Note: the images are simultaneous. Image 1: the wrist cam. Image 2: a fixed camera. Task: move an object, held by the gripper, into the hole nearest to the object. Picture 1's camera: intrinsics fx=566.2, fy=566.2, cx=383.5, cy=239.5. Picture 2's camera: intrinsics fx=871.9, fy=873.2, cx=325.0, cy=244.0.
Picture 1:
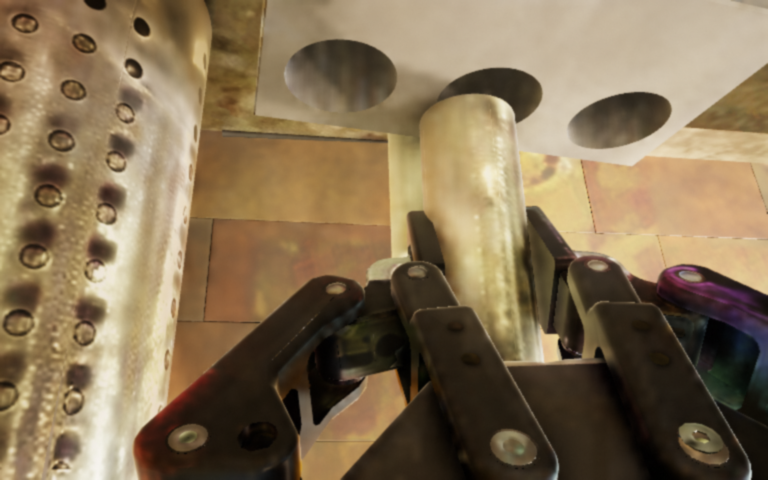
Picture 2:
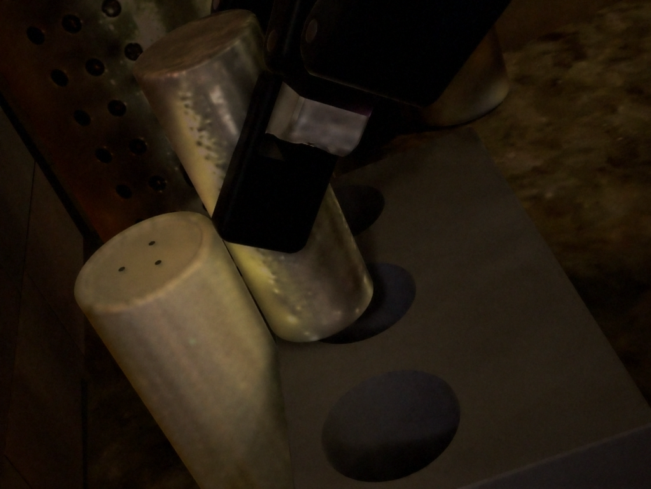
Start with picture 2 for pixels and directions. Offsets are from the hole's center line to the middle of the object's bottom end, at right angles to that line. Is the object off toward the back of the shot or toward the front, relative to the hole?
Toward the back

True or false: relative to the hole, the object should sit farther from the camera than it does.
False

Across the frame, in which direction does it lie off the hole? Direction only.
left

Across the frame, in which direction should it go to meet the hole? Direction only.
right

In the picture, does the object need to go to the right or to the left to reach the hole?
It needs to go to the right.
